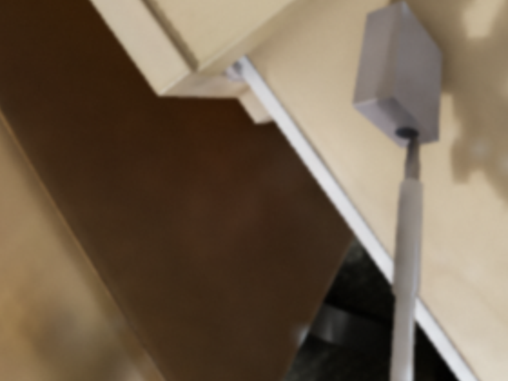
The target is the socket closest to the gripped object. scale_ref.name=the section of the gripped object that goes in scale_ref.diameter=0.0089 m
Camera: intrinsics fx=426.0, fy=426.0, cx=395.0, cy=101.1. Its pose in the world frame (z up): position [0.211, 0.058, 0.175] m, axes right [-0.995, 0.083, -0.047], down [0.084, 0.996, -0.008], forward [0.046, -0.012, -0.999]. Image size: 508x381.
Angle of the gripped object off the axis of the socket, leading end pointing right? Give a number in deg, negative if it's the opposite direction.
-1
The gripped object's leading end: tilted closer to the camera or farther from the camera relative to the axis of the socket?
farther
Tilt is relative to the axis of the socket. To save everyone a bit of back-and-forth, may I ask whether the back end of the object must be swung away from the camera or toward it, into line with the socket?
Away
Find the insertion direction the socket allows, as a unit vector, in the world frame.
[-0.13, -0.84, -0.53]
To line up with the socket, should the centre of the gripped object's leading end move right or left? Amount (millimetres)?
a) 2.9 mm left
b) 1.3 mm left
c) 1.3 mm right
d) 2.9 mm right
a
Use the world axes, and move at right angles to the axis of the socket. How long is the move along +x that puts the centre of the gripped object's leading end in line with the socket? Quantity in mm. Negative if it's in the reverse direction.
2.9
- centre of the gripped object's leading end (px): (413, 137)
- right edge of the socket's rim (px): (419, 134)
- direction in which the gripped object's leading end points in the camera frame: [0.07, -0.74, 0.66]
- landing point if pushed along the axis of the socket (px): (414, 134)
